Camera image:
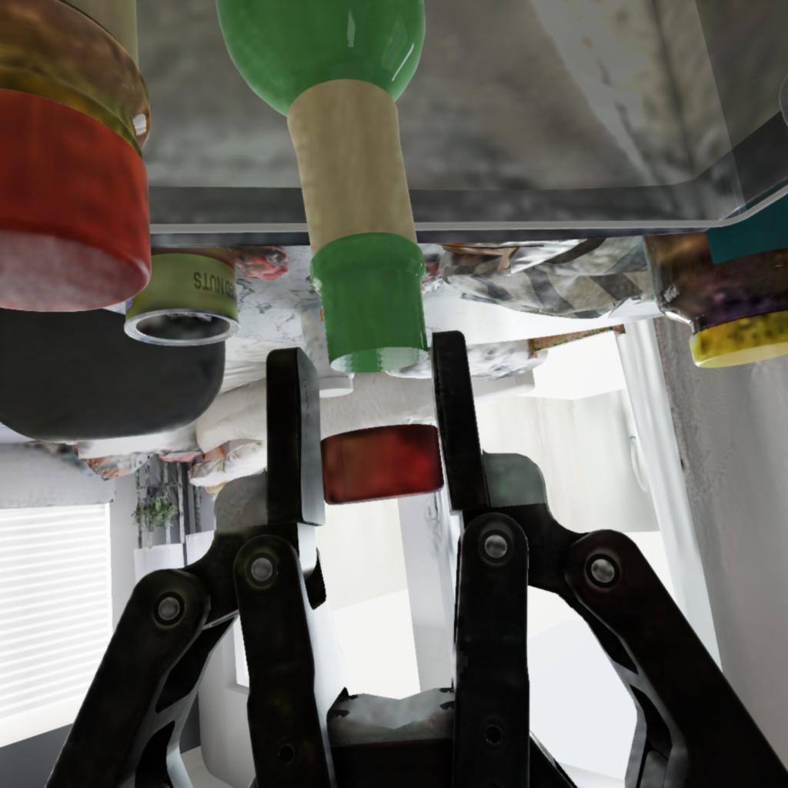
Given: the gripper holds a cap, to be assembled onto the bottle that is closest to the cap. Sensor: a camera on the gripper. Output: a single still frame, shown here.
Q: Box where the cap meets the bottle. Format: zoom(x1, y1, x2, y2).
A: zoom(240, 320, 460, 540)
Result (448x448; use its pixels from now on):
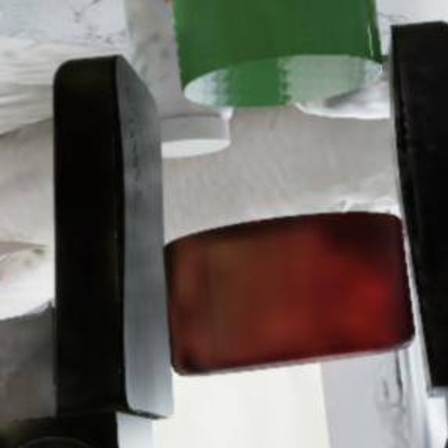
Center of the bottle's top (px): [283, 83]
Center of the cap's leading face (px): [282, 234]
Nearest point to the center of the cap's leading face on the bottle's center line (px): [301, 233]
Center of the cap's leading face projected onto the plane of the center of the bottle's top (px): [265, 83]
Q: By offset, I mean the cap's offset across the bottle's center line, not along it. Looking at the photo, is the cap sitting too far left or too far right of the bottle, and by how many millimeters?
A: Too far left, 1.9 mm
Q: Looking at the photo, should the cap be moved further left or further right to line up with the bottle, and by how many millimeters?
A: Further right, 1.9 mm
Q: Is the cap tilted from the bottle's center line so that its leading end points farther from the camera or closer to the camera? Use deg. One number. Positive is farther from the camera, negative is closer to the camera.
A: 2
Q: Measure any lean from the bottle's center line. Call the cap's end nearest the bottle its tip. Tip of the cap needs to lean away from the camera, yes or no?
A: No
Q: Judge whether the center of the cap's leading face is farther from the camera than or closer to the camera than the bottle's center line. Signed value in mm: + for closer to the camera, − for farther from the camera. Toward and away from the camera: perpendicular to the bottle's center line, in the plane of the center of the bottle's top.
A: 0.7
